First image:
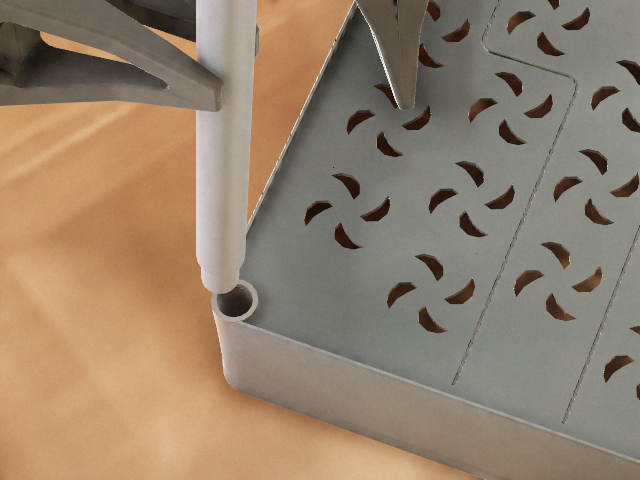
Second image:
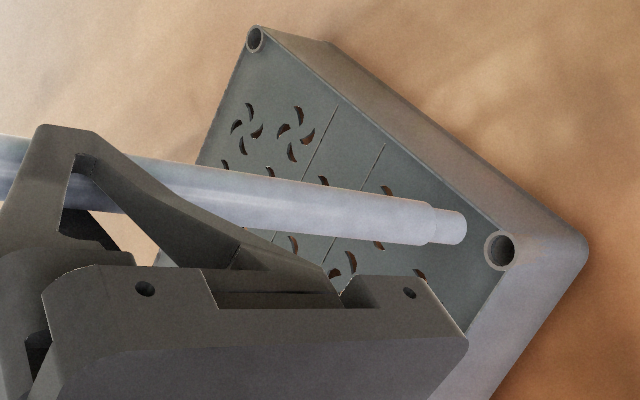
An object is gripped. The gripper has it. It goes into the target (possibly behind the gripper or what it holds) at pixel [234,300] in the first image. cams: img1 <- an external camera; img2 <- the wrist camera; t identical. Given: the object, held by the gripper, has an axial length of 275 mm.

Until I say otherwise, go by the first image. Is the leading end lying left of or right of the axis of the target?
Left
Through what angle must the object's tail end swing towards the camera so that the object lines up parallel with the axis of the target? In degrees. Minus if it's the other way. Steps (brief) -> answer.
If it were straight, the object would be seen about 27° from end-on
It's seen about 24° from end-on
Its tail end leans 27 - 24 = 3° closer to the camera, so its leading end points farther from the camera
Answer: -3
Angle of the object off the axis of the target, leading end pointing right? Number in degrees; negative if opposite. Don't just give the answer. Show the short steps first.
Leading end at (220, 276)
50 mm back along its center line: (221, 212)
If it were straight, that would be at (203, 205)
The difference has a component of 16.4 px right
At about 3.18 px/mm, that's 16.4 / 3.18 = 5.2 mm
Its tail end leans asin(5.2 / 50) = 6° that way, so its leading end points left
Answer: -6
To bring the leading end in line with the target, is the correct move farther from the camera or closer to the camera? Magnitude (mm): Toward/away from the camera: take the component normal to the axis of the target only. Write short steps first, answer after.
The first image: leading end at (220, 276), target at (234, 300)
The second image: leading end at (453, 228), target at (500, 250)
Let g be the gap along the axis, d the offset away from the first image's camera, and s the offset to the right in the first image
s ≈ -2.9 mm
In the first image it looks 8.8 mm out along the axis: 0.45 g + 0.89 d = 8.8
In the second image it looks 16.8 mm out along the axis: 0.53 g + 0.04 d + 0.85 s = 16.8
Solving: g = 37.0 mm, d = -8.8 mm
Answer: 8.8 mm farther
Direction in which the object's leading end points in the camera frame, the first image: [-0.05, 0.42, 0.91]
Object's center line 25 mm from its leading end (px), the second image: (406, 221)
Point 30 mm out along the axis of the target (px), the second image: (458, 251)
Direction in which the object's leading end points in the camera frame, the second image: [0.79, 0.11, 0.61]
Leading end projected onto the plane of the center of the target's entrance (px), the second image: (507, 229)
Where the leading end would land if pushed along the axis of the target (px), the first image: (231, 324)
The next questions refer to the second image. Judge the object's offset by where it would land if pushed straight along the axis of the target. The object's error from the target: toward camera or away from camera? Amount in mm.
Toward camera, 3.1 mm.
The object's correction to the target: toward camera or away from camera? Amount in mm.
Away from camera, 3.1 mm.
